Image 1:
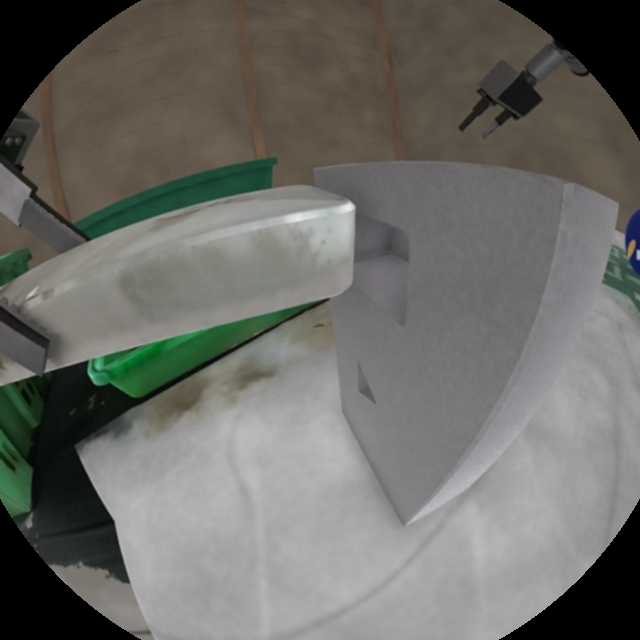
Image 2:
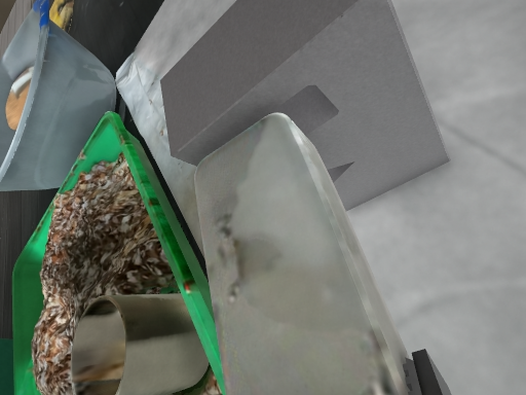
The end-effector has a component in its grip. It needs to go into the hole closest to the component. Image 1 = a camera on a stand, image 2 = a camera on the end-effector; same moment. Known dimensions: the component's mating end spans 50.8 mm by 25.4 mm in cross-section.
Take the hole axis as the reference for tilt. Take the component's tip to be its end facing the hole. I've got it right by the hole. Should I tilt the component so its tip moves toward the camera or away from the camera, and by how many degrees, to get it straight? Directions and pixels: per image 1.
Tip toward the camera, 3°
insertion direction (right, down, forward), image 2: [-0.25, -0.86, 0.44]
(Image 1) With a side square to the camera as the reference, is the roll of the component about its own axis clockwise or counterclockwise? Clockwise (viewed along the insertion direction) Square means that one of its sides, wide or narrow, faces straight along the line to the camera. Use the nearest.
clockwise
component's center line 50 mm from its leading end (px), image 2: [279, 255]
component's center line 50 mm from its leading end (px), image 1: [182, 255]
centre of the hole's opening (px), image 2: [277, 133]
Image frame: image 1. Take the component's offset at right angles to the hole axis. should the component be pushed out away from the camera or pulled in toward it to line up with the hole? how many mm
pulled in toward the camera, 9.1 mm
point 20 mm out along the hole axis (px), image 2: [290, 170]
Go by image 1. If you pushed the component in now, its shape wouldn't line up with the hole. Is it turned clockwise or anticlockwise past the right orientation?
It's turned clockwise past it.
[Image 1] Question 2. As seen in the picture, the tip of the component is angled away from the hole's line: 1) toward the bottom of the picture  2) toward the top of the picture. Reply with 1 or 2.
1
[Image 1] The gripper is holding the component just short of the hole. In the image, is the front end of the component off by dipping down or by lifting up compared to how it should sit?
down
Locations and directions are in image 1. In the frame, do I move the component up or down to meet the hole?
down
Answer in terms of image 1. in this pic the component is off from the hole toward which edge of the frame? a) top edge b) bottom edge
a
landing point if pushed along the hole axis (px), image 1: [342, 224]
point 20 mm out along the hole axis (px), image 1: [299, 267]
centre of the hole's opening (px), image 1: [359, 253]
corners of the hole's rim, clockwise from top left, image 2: [216, 153], [312, 81], [340, 112], [253, 170]
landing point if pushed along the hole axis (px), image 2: [247, 141]
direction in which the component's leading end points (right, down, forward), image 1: [0.93, -0.23, 0.27]
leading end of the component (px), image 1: [330, 226]
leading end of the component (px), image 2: [250, 149]
